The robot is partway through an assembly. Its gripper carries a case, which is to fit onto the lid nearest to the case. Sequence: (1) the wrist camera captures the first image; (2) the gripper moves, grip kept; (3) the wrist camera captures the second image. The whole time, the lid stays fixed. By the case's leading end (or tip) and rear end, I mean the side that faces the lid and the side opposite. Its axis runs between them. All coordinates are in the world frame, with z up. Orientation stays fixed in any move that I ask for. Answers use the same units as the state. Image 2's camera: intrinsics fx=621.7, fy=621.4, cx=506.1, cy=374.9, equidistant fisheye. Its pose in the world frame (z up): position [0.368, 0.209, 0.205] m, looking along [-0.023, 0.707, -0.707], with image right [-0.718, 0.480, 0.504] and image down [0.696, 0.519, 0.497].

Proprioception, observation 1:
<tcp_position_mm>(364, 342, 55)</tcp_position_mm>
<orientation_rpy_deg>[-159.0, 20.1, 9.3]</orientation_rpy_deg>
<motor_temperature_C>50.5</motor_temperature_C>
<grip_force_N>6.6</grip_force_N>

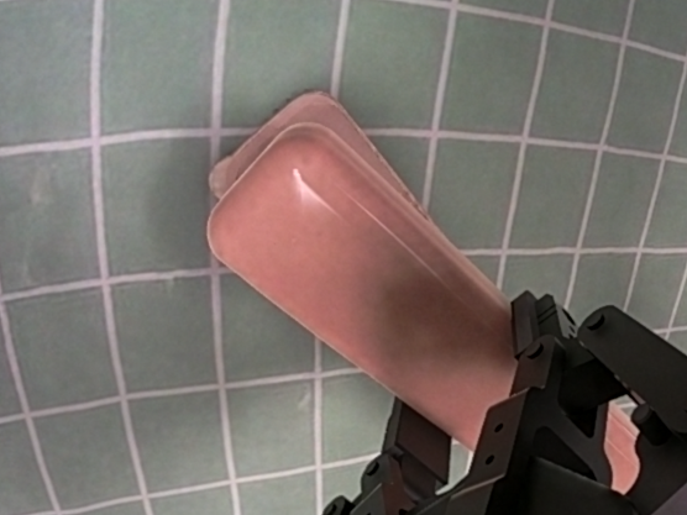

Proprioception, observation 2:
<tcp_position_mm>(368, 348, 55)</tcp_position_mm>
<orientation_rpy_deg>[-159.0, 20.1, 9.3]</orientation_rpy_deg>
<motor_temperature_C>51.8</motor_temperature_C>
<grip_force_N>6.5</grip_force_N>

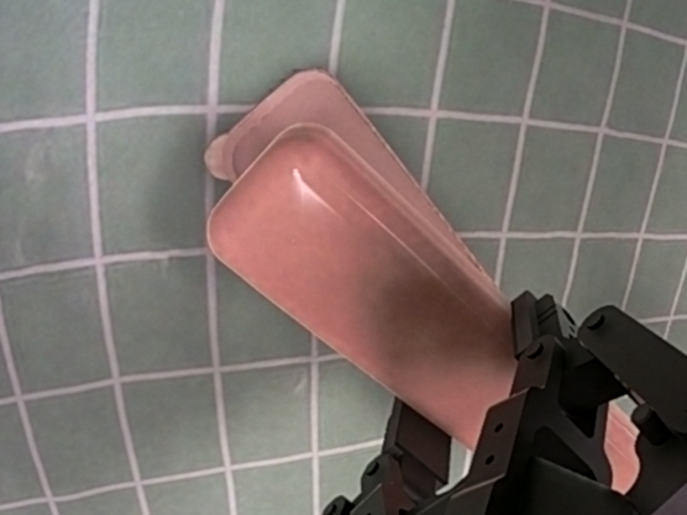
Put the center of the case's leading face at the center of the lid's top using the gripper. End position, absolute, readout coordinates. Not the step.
(366, 345, 10)

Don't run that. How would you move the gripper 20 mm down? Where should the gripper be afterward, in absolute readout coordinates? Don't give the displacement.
(368, 348, 35)

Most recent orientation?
[-159.0, 20.1, 9.3]
